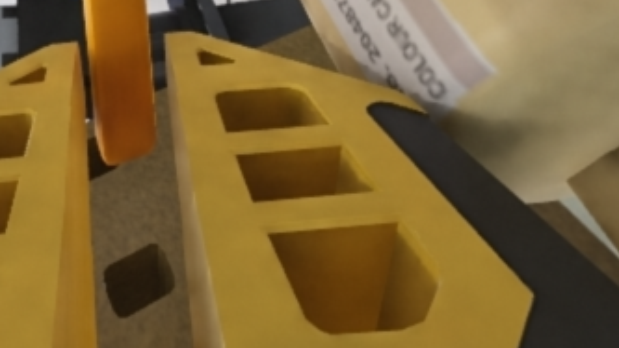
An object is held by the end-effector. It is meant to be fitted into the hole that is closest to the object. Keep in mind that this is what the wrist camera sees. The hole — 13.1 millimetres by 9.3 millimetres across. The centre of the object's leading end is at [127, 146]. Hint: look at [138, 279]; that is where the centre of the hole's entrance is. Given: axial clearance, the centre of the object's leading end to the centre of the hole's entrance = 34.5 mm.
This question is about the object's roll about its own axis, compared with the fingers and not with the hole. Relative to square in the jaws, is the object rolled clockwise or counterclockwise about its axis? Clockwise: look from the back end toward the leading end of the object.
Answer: counterclockwise
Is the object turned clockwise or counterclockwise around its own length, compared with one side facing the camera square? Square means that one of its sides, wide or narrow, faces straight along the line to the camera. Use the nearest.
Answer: counterclockwise
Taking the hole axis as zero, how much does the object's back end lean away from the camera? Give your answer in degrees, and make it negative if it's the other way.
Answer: 3
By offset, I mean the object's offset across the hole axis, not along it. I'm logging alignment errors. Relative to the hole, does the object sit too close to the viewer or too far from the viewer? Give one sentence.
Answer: It sits too far from the viewer.
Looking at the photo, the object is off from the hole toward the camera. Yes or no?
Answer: No
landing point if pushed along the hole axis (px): [135, 242]
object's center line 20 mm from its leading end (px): [120, 65]
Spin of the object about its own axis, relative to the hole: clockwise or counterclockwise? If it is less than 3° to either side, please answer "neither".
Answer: clockwise
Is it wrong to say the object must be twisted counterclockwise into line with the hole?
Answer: No
